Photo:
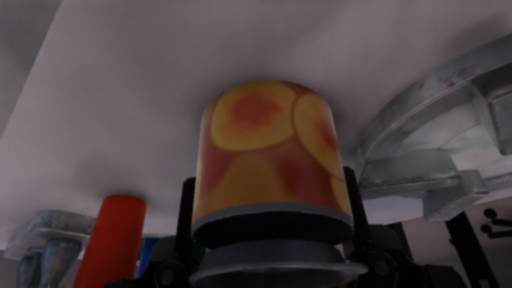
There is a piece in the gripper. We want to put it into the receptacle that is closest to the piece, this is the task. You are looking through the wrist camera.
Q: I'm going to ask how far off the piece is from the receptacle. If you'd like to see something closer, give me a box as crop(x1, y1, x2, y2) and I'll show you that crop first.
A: crop(150, 8, 430, 288)
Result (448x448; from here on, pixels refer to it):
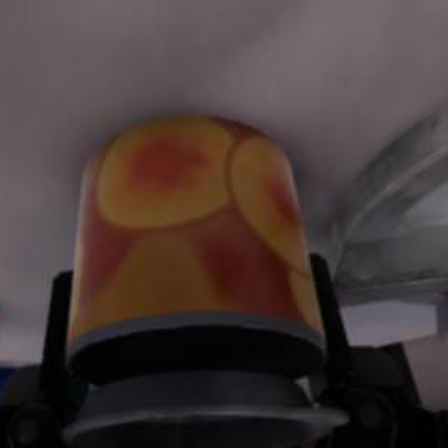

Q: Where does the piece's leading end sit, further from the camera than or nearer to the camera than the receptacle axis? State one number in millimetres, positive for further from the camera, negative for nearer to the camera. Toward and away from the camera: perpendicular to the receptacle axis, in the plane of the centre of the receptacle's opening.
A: +12

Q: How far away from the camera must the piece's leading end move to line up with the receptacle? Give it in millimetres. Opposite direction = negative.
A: -12

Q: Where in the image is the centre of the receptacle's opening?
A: (195,369)

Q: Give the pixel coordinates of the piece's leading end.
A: (194,399)

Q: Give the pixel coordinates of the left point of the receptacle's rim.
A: (72,373)

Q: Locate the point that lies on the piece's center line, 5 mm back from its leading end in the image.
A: (195,420)

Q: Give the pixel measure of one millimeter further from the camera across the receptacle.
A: 1.1

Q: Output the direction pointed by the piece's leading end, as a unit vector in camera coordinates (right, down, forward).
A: [-0.03, -0.82, 0.57]

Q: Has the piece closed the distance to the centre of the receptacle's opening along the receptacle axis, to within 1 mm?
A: no

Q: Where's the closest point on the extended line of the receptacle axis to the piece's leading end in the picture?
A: (196,389)

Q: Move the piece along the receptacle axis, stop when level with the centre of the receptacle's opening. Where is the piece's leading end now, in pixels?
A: (193,381)
